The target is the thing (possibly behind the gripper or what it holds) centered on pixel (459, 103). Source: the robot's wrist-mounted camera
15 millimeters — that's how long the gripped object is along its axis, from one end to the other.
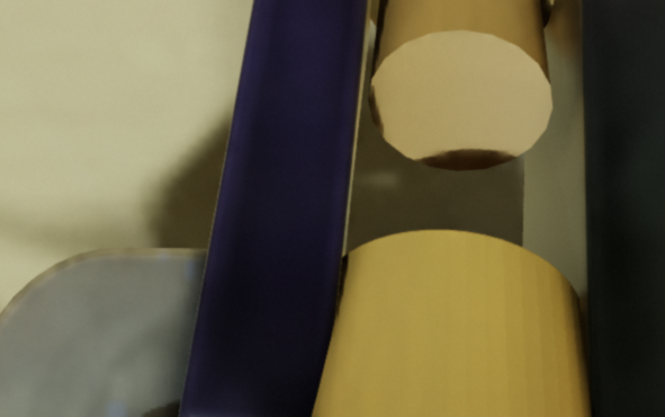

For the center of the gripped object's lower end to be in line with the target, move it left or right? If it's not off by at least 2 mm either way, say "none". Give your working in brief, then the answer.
Leading end at [447, 312], target at [459, 103]
Gap along the axis ≈ 11.0 mm
Pushed straight on, it lands at [449, 177]
Its miss has a component of 9.3 px left
Scale that way ≈ 15.43 px/mm
Offset = 9.3 / 15.43 = 0.6 mm
=> none
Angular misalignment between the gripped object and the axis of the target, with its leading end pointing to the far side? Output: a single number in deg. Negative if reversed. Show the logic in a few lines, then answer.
If it were straight, the gripped object would be seen about 51° from end-on
It's seen about 54° from end-on
Its tail end leans 54 - 51 = 3° to the far side, so its leading end points to the near side
=> -3
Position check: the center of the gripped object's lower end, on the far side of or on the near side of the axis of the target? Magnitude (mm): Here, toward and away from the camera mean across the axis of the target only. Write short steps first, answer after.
Leading end at [447, 312], target at [459, 103]
Gap along the axis ≈ 11.0 mm
Pushed straight on, it lands at [449, 177]
Its miss has a component of 74.1 px to the far side
Scale that way ≈ 11.49 px/mm
Offset = 74.1 / 11.49 = 6.4 mm
=> far side, 6.4 mm
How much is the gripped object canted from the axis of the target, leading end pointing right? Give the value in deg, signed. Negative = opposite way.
0
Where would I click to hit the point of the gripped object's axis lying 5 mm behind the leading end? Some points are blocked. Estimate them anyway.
[446, 391]
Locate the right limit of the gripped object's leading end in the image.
[583, 320]
